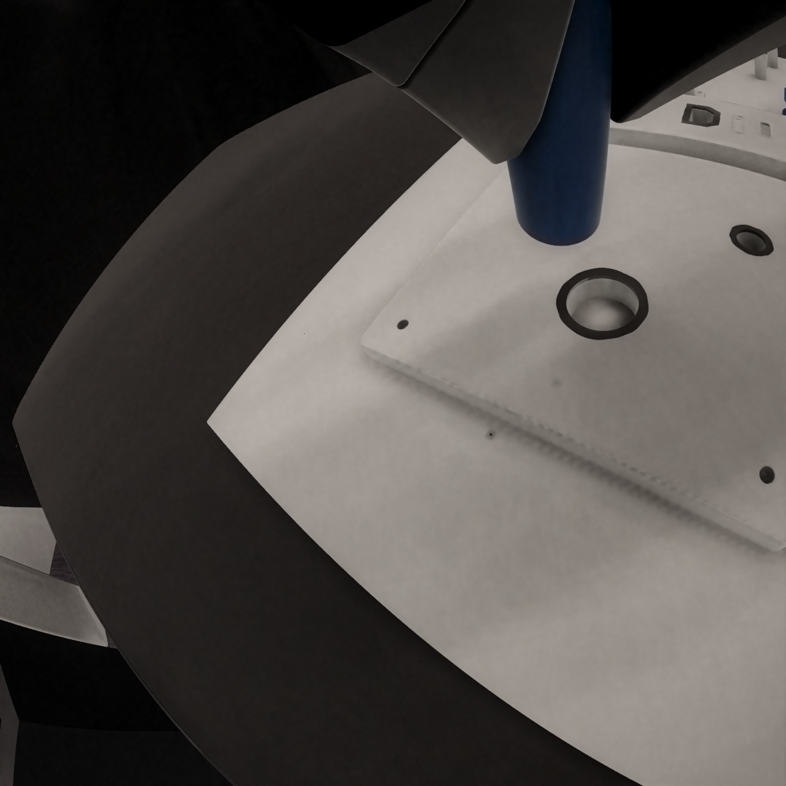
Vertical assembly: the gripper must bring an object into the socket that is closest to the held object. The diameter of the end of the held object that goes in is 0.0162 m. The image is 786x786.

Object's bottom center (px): [558, 212]
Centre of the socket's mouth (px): [602, 301]
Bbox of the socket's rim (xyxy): [566, 275, 638, 330]
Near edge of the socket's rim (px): [605, 331]
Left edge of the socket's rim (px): [566, 304]
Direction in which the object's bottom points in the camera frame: [0.35, 0.23, 0.91]
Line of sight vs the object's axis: 38°
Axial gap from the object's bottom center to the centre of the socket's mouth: 25.1 mm
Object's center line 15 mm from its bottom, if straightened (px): [541, 142]
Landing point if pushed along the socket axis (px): [573, 302]

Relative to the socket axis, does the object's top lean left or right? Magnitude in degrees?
7° right

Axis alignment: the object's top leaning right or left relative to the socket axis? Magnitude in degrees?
7° right

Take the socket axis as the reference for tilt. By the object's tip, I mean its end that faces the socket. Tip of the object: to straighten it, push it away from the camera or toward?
Toward

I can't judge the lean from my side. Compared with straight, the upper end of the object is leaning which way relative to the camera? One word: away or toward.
toward
